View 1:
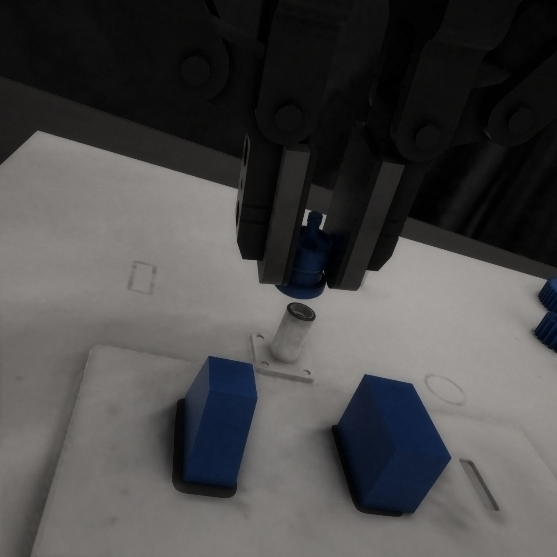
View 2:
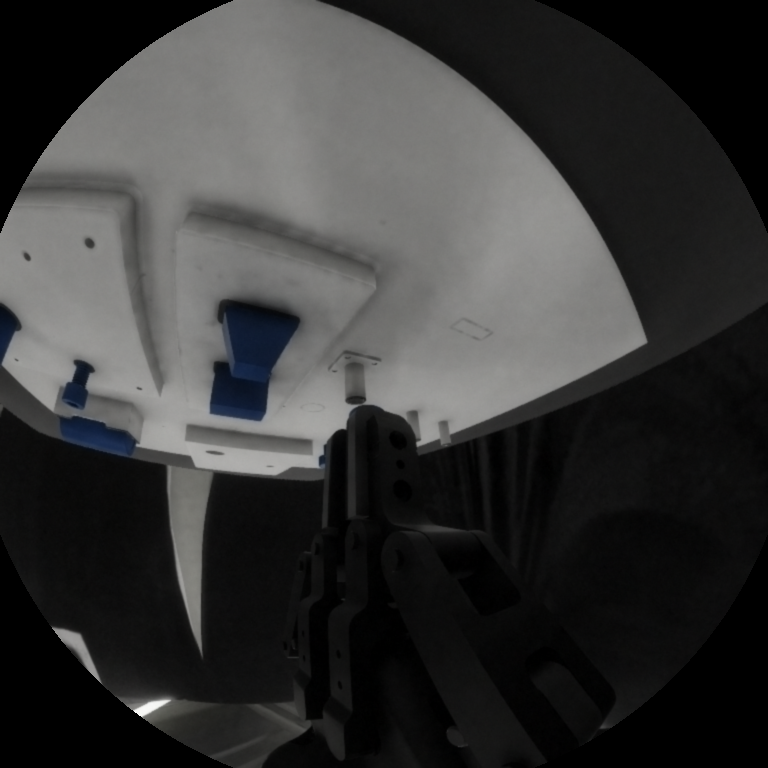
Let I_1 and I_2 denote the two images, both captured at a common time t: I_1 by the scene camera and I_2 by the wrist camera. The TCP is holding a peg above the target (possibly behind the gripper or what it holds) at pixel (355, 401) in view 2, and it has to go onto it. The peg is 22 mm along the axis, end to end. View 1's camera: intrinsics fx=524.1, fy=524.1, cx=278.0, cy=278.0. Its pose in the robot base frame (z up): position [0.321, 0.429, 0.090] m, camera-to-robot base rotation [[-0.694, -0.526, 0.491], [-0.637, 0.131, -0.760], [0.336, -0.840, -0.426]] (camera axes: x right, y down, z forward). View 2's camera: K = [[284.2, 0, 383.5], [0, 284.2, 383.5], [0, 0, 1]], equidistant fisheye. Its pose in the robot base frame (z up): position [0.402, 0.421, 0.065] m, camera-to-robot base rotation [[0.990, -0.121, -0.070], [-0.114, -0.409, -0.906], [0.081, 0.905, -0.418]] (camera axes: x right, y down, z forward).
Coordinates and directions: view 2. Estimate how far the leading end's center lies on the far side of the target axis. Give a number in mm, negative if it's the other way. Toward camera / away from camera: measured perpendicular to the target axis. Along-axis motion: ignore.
-1
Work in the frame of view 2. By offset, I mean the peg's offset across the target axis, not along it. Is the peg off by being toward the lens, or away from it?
Toward the lens, 1 mm.
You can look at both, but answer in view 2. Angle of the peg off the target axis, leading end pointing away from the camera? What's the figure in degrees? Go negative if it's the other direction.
12.6
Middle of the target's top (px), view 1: [301, 310]
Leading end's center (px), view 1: [298, 284]
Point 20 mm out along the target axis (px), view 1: [329, 247]
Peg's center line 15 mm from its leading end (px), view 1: [310, 238]
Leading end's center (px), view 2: [367, 414]
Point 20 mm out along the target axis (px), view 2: [358, 450]
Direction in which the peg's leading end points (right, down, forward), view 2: [-0.07, -0.79, 0.61]
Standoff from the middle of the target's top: 6 mm
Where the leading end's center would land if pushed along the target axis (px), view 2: [366, 400]
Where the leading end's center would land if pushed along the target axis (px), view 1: [290, 302]
